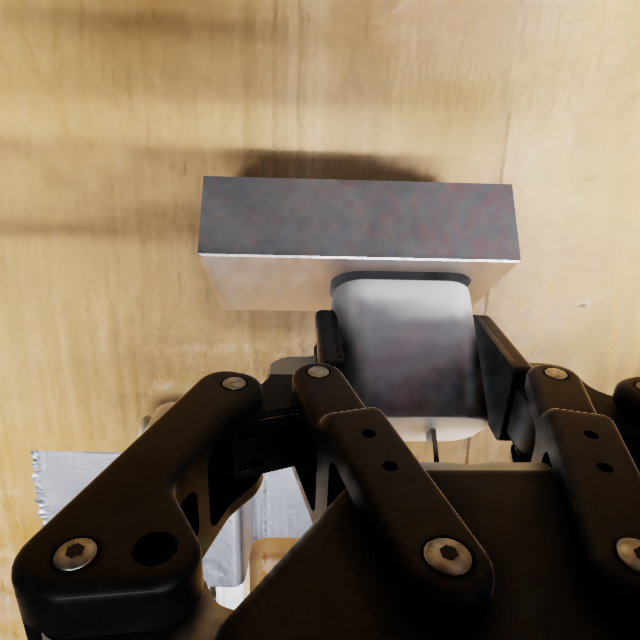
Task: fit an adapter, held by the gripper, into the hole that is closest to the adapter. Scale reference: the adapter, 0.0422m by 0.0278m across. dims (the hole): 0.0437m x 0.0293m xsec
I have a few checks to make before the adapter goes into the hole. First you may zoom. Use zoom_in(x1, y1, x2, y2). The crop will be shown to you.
zoom_in(260, 210, 560, 510)
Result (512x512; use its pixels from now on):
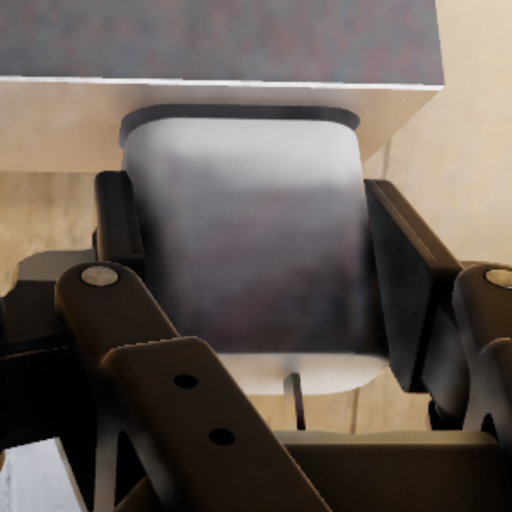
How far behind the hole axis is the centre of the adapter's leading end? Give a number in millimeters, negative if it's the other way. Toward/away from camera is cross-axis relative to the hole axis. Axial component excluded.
-0.4
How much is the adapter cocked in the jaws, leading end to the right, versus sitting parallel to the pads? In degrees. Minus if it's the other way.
0
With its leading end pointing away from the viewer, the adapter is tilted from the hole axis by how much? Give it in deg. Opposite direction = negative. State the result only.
+9
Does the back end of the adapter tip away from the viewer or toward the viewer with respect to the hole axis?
toward
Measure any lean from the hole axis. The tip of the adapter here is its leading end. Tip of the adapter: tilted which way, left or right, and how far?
2° to the left
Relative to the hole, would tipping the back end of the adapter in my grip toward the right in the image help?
No
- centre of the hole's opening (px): (234, 134)
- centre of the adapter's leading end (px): (235, 154)
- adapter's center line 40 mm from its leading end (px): (252, 365)
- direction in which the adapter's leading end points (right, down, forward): [-0.01, -0.90, 0.44]
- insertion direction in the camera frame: [0.00, -0.96, 0.29]
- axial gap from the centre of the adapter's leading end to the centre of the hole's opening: 4.3 mm
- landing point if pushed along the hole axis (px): (234, 133)
